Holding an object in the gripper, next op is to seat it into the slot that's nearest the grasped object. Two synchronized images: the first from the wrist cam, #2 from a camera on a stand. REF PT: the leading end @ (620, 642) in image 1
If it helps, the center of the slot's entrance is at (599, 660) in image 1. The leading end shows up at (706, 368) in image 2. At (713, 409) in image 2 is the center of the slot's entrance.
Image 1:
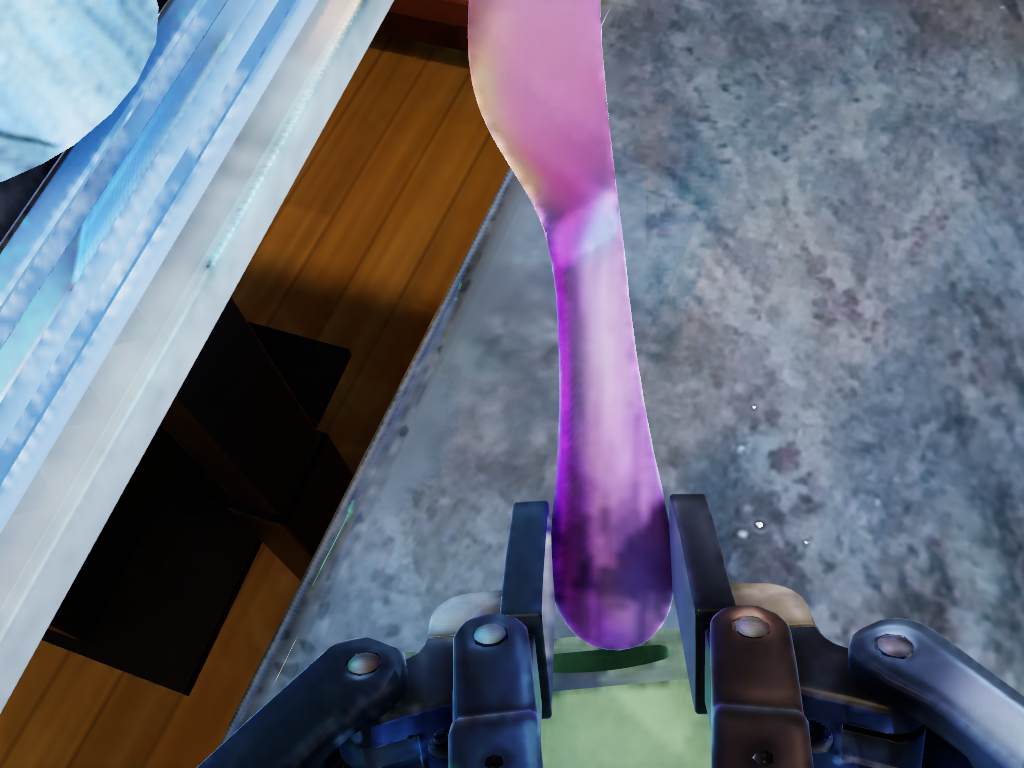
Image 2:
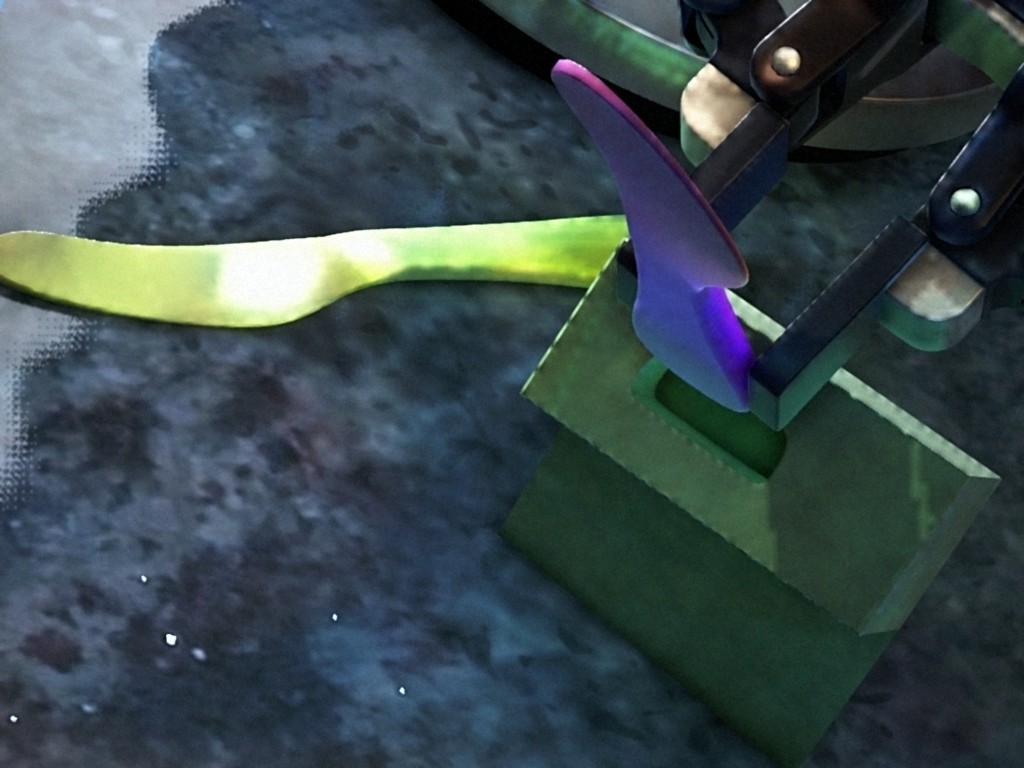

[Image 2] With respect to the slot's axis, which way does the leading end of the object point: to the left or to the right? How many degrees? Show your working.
Leading end at (706, 368)
50 mm back along its center line: (687, 299)
If it were straight, that would be at (638, 355)
The difference has a component of 47.6 px to the right
At about 6.2 px/mm, that's 47.6 / 6.2 = 7.7 mm
Its rear end leans asin(7.7 / 50) = 9° that way, so its leading end points to the left
Answer: left, 9°
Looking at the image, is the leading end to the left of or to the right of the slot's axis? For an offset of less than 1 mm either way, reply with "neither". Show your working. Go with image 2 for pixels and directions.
Leading end at (706, 368), slot at (713, 409)
Gap along the axis ≈ 4.9 mm
Pushed straight in, it lands at (712, 369)
Its miss has a component of 1.5 px to the left
Scale that way ≈ 5.7 px/mm
Offset = 1.5 / 5.7 = 0.3 mm
Answer: neither
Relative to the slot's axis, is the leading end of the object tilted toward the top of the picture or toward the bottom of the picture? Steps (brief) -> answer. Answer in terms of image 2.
Leading end at (706, 368)
50 mm back along its center line: (687, 299)
If it were straight, that would be at (638, 355)
The difference has a component of 55.3 px toward the top of the picture
At about 6.35 px/mm, that's 55.3 / 6.35 = 8.7 mm
Its rear end leans asin(8.7 / 50) = 10° that way, so its leading end points toward the bottom of the picture
Answer: down
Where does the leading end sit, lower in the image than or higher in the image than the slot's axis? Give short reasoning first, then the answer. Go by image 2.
Leading end at (706, 368), slot at (713, 409)
Gap along the axis ≈ 4.9 mm
Pushed straight in, it lands at (712, 369)
Its miss has a component of 40.1 px toward the top of the picture
Scale that way ≈ 5.82 px/mm
Offset = 40.1 / 5.82 = 6.9 mm
Answer: higher
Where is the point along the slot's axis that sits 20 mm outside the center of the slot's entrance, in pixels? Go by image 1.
(591, 563)
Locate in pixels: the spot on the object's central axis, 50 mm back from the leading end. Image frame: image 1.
(599, 403)
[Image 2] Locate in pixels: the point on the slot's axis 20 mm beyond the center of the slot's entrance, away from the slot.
(688, 406)
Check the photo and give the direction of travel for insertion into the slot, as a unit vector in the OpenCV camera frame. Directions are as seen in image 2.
[0.26, 0.04, 0.96]
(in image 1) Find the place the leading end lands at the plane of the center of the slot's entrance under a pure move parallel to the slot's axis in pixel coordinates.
(622, 667)
